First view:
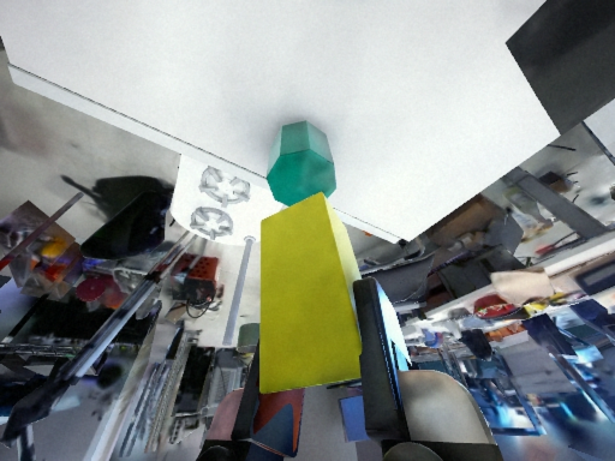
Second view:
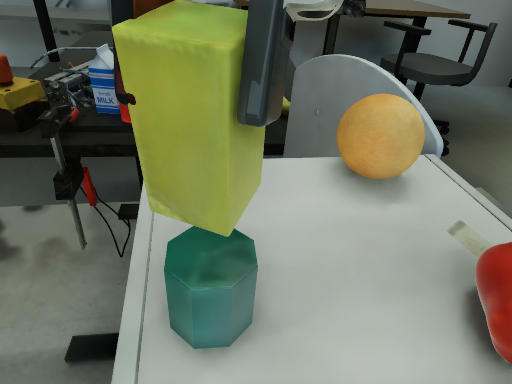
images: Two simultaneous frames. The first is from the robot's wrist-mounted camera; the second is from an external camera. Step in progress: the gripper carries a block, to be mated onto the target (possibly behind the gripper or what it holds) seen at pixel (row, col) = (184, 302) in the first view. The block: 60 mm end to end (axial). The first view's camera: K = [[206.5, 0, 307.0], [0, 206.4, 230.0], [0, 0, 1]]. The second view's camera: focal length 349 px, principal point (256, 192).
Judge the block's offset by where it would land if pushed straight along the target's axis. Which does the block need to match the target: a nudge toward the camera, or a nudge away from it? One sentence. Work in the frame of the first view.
It needs a nudge toward the camera.

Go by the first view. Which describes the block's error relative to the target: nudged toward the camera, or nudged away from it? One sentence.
It's nudged away from the camera.

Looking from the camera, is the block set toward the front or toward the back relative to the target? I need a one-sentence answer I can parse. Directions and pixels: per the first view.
It is set toward the back.

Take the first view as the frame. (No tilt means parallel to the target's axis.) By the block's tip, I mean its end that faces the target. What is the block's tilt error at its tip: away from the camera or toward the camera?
The tip is off by 6° toward the camera.

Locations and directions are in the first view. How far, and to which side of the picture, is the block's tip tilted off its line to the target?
4° to the left

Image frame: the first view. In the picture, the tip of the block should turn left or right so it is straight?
right

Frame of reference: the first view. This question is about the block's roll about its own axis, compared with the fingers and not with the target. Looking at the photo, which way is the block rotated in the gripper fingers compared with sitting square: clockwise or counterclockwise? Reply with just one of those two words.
clockwise

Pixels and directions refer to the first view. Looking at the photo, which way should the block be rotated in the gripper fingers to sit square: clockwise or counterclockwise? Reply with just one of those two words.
counterclockwise

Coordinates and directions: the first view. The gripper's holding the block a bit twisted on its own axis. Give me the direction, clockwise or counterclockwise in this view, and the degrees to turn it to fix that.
Counterclockwise, 5°
